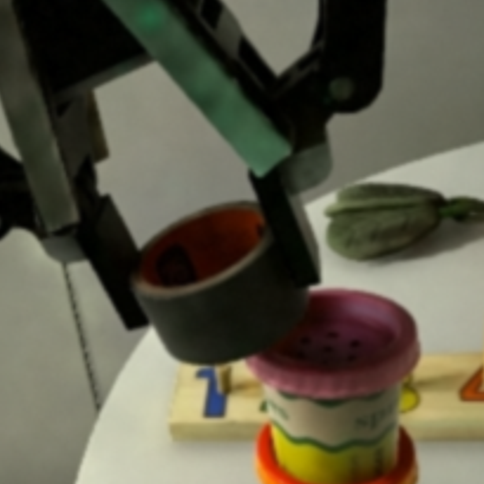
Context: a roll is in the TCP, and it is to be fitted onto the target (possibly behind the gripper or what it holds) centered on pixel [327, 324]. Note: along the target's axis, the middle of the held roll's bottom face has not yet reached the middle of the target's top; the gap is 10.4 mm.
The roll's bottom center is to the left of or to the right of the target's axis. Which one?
Left
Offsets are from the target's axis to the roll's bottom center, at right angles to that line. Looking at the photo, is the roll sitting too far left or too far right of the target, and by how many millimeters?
Too far left, 27.2 mm
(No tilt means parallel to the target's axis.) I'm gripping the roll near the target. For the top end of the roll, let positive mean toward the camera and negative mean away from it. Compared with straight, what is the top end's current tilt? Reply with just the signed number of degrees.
6
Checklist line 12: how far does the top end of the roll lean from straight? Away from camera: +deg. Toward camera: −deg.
-6°
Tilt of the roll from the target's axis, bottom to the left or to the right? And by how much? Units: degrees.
15° right
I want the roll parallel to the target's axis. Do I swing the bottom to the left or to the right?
Left
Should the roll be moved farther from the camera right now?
Yes
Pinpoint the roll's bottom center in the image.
(232, 314)
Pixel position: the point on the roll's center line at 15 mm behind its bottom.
(213, 275)
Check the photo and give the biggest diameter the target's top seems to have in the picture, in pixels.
172
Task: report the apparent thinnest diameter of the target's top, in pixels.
84
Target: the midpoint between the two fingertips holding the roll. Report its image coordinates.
(224, 298)
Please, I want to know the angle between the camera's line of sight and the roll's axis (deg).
56
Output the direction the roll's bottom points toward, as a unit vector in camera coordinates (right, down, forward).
[0.47, 0.77, 0.44]
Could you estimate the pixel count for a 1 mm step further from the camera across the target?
1.7
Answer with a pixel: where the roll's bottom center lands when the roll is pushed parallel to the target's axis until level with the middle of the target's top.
(236, 342)
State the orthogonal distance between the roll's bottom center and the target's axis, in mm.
28.1
